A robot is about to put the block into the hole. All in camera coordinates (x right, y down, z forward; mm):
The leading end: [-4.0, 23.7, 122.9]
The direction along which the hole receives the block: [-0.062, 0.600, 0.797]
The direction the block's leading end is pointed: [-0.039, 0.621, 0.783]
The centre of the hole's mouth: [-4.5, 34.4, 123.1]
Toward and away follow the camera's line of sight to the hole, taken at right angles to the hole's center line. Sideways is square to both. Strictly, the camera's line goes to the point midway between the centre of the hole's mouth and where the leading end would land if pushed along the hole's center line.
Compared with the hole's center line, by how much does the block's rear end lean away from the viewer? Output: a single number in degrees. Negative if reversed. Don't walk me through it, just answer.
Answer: +1
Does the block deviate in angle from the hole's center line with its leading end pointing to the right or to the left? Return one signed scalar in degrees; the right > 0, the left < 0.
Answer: +1
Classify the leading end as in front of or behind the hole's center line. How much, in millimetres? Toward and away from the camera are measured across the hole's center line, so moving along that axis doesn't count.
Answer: behind, 8.4 mm
